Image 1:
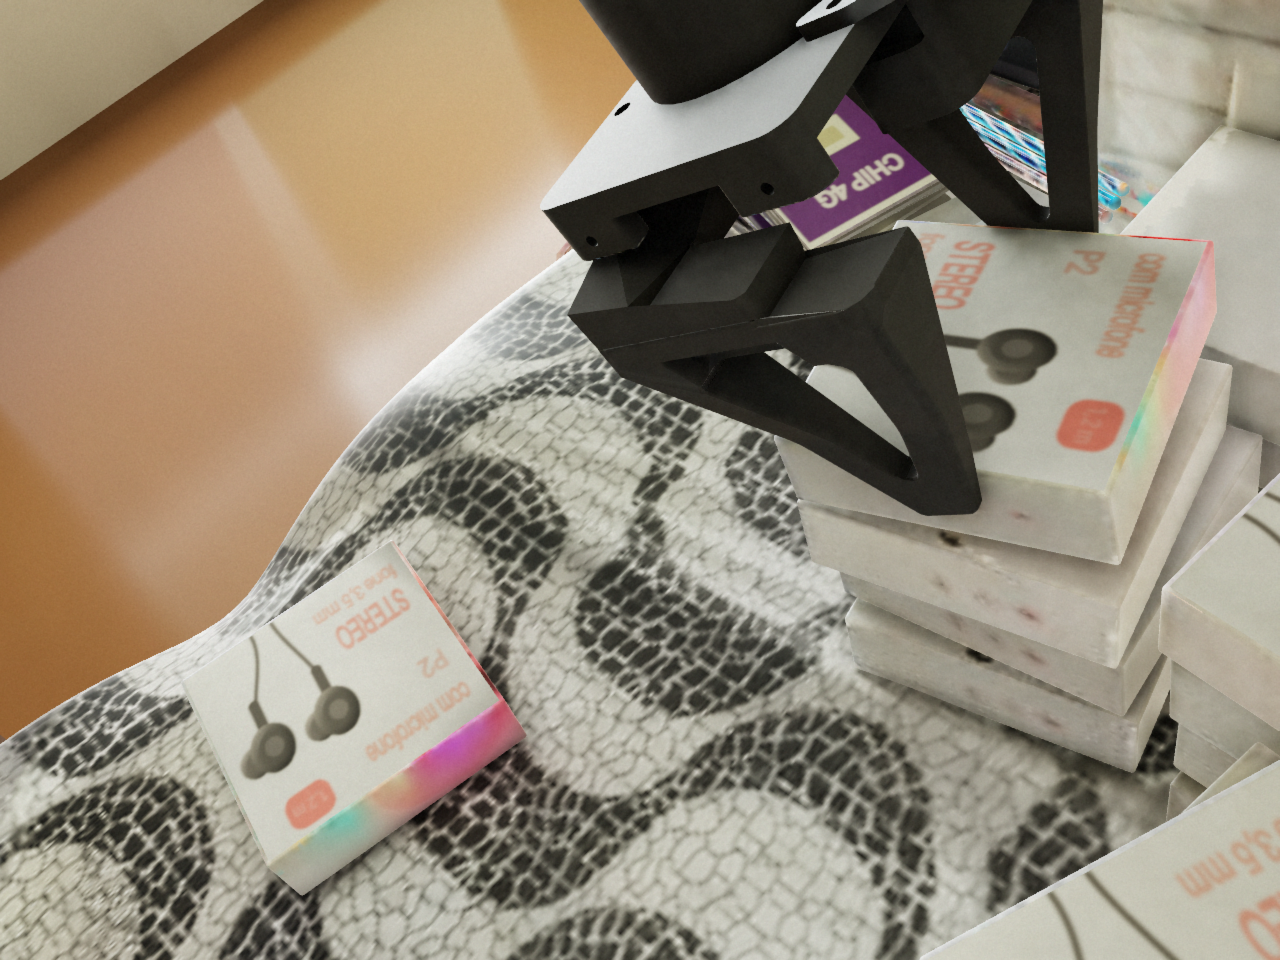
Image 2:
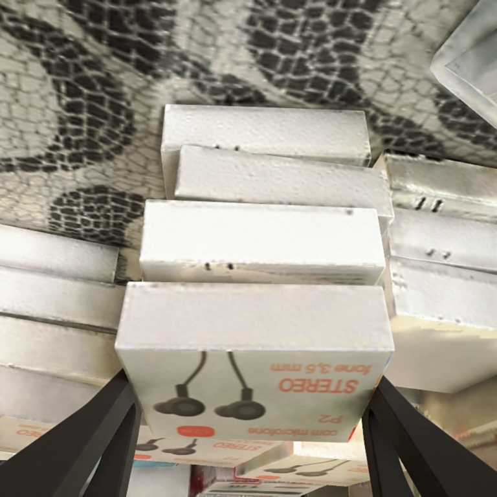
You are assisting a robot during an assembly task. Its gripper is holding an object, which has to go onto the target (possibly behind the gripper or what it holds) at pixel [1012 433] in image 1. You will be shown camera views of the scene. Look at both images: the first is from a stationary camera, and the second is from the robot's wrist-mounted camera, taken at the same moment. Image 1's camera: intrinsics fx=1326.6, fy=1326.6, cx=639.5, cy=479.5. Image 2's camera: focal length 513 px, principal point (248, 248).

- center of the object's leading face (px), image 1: (1005, 408)
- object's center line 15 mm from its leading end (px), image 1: (995, 362)
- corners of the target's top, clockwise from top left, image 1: (928, 297), (1231, 363), (1117, 604), (796, 502)
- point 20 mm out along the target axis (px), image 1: (1008, 374)
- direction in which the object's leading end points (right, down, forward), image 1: [0.34, 0.64, 0.69]
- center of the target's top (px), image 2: (254, 319)
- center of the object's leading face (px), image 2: (252, 342)
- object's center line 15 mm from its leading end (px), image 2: (251, 382)
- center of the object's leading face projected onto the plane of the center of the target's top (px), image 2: (252, 318)
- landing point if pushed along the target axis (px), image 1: (1006, 434)
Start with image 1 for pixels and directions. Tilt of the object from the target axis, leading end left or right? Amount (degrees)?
6 deg right
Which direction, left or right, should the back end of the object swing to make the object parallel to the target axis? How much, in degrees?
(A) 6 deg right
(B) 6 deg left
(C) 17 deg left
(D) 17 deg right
A
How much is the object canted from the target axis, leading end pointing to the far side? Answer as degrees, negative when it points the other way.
-1
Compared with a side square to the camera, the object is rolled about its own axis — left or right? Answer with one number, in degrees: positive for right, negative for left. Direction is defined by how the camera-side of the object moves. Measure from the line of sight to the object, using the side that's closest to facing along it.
-28
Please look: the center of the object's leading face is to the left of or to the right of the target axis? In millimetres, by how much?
1.2 mm left
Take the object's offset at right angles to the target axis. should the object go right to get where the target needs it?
yes
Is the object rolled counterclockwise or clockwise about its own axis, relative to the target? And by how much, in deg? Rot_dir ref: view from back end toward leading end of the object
3 deg counterclockwise
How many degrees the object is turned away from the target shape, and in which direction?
3° counterclockwise
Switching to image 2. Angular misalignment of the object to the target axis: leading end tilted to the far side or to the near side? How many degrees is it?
6 deg to the far side
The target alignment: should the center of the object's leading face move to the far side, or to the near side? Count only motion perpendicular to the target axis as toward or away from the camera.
far side
